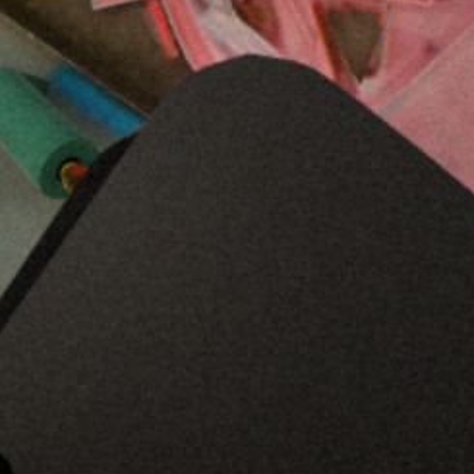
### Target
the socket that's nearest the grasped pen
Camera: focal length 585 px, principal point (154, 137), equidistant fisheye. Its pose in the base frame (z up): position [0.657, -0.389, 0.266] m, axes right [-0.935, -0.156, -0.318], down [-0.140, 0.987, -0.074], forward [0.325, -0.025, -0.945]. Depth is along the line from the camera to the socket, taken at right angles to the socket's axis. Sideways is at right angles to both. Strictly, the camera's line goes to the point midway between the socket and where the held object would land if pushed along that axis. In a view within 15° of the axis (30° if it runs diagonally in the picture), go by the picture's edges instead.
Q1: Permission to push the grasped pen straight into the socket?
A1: Not yet. Shift the grasped pen 4.8 mm away from the camera. Then slide it straight in.

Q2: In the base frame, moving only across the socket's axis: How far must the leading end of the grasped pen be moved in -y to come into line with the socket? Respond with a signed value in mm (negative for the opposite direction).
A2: -1.8

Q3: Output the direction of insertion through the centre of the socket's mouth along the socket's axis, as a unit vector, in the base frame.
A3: [0.84, -0.41, -0.35]

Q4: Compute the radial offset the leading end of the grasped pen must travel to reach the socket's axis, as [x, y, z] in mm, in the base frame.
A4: [-0.9, 1.8, -4.3]

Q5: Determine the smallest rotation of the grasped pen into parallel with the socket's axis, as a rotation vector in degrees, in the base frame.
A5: [1, 0, 1]

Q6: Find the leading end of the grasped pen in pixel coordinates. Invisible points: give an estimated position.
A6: (68, 170)

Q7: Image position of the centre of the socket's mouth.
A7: (69, 169)

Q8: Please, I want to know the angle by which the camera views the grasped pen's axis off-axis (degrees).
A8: 49°

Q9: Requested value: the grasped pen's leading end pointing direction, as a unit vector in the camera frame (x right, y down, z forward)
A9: [-0.61, -0.51, 0.60]

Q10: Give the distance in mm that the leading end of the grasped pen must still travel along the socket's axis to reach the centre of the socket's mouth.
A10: 4.1 mm

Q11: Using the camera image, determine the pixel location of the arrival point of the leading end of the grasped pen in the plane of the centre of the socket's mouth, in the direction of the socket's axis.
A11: (61, 163)
